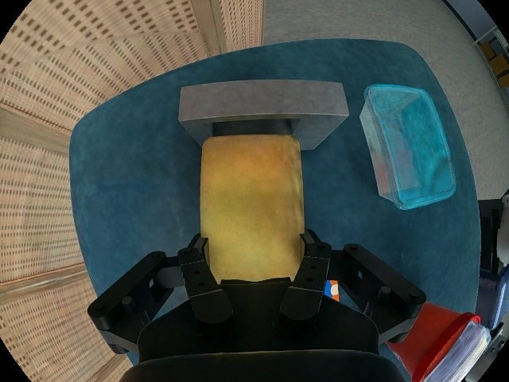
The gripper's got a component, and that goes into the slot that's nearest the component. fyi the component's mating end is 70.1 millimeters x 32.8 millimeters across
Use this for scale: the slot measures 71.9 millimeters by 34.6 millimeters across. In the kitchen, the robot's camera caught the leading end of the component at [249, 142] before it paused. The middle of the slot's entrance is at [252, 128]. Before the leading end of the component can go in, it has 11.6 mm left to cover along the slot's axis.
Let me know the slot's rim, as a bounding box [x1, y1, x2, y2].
[202, 118, 301, 138]
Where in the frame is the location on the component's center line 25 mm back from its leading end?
[251, 173]
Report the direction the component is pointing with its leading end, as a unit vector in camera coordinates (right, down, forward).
[-0.04, -0.99, 0.15]
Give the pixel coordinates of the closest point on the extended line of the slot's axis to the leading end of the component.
[252, 142]
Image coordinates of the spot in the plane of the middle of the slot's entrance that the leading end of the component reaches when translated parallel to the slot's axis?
[249, 128]
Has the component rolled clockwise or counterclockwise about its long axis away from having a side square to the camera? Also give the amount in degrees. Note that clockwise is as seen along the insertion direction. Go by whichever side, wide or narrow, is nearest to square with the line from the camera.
0°
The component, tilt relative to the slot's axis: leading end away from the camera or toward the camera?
Away
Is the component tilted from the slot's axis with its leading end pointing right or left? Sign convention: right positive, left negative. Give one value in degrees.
1
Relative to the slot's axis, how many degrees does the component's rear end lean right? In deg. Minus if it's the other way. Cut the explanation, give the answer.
-1
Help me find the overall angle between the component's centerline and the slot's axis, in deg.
5°
